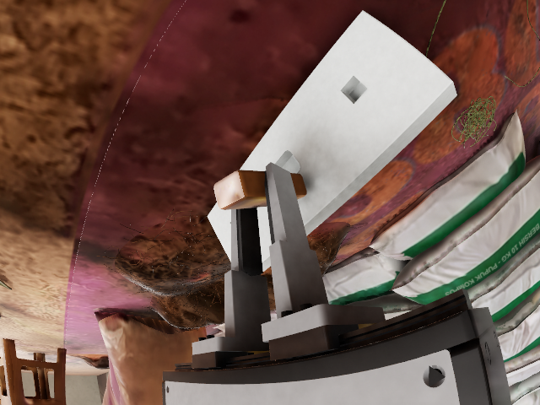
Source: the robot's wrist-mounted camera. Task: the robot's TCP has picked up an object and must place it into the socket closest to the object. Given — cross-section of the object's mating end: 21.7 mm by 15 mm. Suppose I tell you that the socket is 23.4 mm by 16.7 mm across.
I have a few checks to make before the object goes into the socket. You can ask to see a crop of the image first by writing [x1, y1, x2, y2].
[220, 110, 380, 270]
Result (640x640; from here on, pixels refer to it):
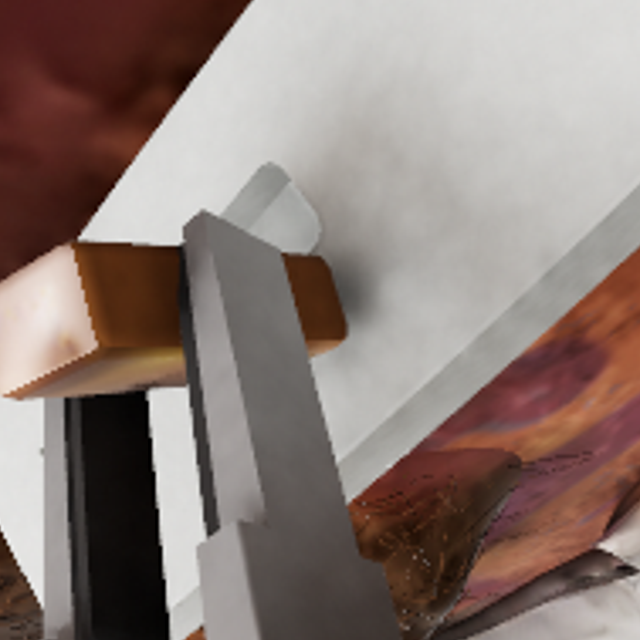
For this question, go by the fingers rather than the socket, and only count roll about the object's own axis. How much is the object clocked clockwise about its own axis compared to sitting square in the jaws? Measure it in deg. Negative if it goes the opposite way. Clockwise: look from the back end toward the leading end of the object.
13
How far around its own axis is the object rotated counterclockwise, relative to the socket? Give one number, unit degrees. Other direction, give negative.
-19
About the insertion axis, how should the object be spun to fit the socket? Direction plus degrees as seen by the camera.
CCW 19°
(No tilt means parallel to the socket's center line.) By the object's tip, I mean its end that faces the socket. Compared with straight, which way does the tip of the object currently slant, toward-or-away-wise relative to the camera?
Away from the camera
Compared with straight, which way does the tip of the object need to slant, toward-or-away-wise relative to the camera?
Toward the camera
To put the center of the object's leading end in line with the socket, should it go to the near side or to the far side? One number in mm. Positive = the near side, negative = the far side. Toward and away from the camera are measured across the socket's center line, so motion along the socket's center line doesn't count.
-8
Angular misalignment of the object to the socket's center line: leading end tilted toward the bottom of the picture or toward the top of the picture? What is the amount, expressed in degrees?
down, 4°
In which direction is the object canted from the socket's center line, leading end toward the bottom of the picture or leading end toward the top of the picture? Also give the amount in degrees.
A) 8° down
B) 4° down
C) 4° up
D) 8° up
B
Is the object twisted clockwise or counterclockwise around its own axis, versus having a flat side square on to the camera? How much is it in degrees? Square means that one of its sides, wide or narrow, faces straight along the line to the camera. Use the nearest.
counterclockwise, 19°
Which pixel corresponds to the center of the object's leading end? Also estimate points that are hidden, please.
[292, 318]
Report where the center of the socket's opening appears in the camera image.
[256, 240]
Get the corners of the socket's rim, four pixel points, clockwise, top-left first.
[271, 153], [328, 230], [242, 325], [192, 249]
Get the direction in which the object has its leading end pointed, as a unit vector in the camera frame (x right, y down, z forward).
[0.65, -0.05, 0.76]
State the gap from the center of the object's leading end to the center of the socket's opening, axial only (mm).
2 mm
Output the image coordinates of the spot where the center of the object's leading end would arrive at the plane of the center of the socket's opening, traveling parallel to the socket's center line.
[301, 317]
